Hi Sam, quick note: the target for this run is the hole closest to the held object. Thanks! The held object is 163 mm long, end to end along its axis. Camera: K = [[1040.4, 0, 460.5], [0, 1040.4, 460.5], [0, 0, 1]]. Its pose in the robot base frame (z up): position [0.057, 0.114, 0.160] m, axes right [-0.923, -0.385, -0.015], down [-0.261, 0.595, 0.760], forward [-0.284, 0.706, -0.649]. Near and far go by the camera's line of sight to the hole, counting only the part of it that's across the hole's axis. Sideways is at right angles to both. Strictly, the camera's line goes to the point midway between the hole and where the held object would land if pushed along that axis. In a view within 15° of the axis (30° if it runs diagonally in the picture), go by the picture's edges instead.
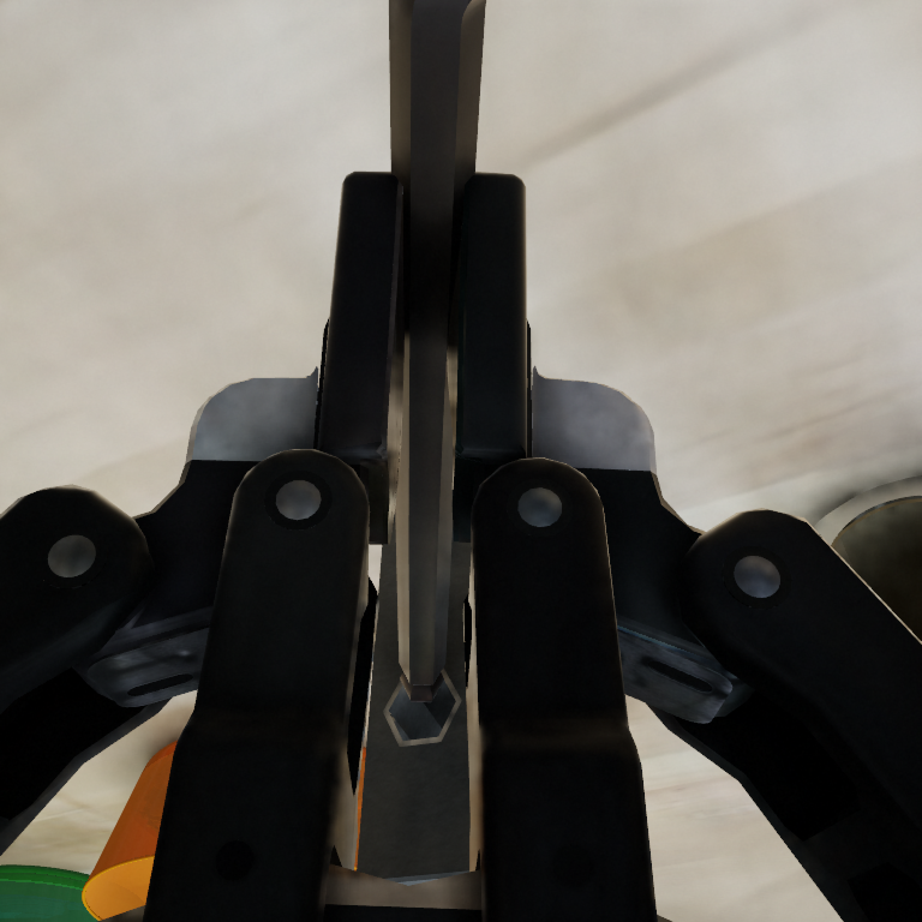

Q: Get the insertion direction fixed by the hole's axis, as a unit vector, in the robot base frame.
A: [-0.64, 0.77, 0.00]
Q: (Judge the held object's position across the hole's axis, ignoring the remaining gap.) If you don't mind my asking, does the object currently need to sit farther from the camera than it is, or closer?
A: closer
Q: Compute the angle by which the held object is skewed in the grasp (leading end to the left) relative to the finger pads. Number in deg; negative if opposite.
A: 0
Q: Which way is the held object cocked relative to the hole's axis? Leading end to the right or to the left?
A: left
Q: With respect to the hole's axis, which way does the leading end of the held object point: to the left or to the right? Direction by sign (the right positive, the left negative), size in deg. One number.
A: -15
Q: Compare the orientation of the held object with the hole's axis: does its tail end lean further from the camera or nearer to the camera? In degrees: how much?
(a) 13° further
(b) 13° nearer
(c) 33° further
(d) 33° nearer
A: b
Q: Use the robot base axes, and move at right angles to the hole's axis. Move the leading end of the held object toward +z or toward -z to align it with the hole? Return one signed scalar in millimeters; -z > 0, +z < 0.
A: -3.6
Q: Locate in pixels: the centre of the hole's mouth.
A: (421, 706)
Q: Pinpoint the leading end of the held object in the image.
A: (421, 687)
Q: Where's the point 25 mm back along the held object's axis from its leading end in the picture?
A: (423, 628)
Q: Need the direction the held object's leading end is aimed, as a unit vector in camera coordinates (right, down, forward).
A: [-0.04, 0.62, 0.79]
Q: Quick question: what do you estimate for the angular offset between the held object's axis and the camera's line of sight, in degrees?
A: 26°
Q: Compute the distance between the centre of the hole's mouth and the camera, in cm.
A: 21.9 cm
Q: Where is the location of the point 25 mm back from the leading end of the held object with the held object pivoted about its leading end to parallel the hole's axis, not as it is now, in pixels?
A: (379, 626)
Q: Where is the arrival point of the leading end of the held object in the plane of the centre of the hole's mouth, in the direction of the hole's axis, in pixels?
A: (423, 690)
